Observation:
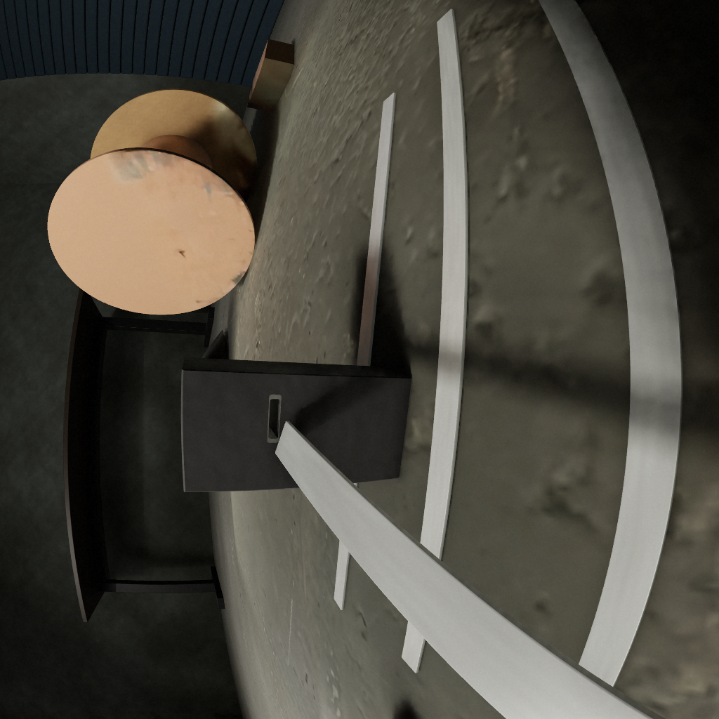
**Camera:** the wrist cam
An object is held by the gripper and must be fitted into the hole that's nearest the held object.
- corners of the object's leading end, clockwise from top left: (286,420), (290,421), (279,454), (274,453)
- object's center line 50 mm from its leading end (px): (330,494)

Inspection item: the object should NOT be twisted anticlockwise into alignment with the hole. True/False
False
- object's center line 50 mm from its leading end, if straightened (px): (325,494)

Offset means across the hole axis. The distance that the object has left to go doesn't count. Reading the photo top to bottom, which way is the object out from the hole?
Toward the bottom

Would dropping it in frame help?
No
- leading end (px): (282,437)
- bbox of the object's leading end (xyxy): [274, 420, 290, 454]
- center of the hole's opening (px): (274,419)
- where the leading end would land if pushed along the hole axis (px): (281,435)

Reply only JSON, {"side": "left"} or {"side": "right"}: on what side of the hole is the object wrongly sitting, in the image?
{"side": "right"}
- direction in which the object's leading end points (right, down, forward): [-0.45, -0.13, 0.88]
